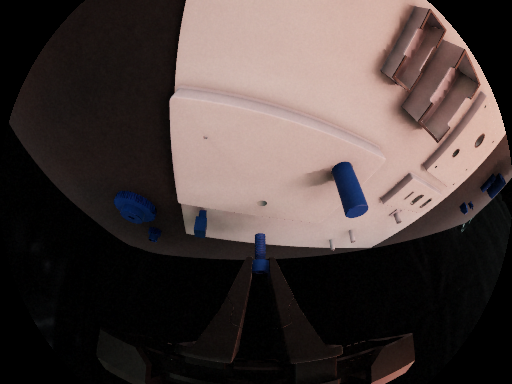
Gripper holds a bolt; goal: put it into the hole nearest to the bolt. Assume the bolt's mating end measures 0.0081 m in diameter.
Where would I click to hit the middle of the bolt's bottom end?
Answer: (260, 235)

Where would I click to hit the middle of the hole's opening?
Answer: (261, 203)

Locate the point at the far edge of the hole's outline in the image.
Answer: (261, 206)

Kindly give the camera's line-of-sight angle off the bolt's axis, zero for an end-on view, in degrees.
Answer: 67

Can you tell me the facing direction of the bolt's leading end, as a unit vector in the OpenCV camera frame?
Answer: [0.01, -0.80, 0.60]

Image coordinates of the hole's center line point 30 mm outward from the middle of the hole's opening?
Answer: (262, 235)

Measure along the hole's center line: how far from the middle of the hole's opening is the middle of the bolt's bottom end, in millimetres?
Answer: 32 mm

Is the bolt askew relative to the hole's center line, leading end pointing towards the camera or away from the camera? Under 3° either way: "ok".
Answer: ok

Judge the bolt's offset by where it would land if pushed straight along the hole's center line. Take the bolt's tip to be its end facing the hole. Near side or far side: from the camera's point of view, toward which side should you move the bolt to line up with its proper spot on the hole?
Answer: Far side

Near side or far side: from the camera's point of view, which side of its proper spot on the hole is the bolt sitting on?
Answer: Near side
